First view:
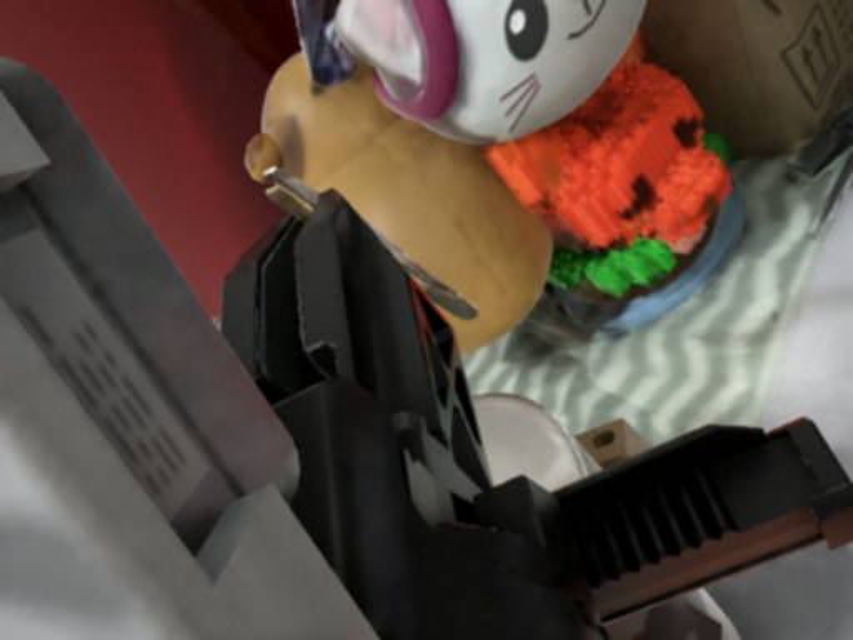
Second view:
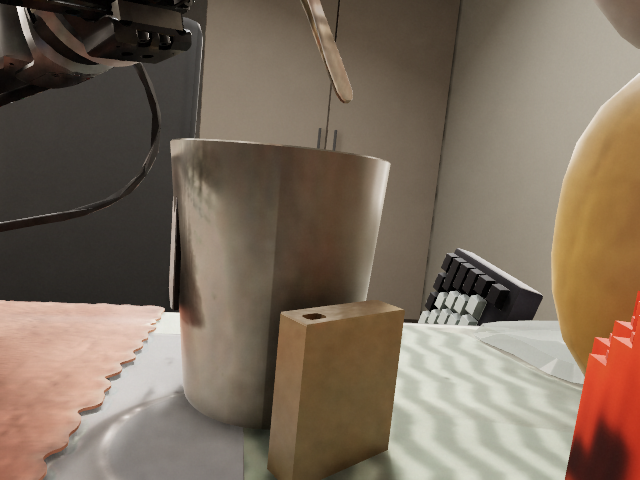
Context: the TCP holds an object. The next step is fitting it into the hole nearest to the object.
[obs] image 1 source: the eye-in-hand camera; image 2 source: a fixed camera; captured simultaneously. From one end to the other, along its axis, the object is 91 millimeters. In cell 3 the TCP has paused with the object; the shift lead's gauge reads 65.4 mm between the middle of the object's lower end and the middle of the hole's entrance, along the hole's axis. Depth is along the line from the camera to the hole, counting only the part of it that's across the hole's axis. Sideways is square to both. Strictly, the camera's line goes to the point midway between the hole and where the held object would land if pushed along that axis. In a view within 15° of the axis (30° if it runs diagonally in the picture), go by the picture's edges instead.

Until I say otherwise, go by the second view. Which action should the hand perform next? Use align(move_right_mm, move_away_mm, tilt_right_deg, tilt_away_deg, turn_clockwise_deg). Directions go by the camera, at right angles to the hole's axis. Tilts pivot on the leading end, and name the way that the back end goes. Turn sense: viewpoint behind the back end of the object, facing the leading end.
align(-3.6, 0.9, 25, -14, 0)

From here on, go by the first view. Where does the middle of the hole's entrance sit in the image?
(603, 439)

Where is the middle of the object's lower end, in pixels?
(473, 316)

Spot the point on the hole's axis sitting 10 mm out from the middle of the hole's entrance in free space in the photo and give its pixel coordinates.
(587, 423)

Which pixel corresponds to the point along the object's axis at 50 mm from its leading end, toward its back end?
(383, 255)

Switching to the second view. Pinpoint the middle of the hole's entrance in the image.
(314, 316)

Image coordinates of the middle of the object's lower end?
(347, 101)

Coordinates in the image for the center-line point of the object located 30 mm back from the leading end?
(313, 10)

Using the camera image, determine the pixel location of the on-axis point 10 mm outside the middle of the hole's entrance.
(317, 285)

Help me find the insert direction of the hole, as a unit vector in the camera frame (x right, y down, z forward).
[-0.10, 0.99, 0.13]

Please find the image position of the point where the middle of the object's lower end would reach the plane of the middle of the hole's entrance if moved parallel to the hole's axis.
(325, 318)

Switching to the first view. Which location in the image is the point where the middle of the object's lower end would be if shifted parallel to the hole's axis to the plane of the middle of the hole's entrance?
(597, 433)
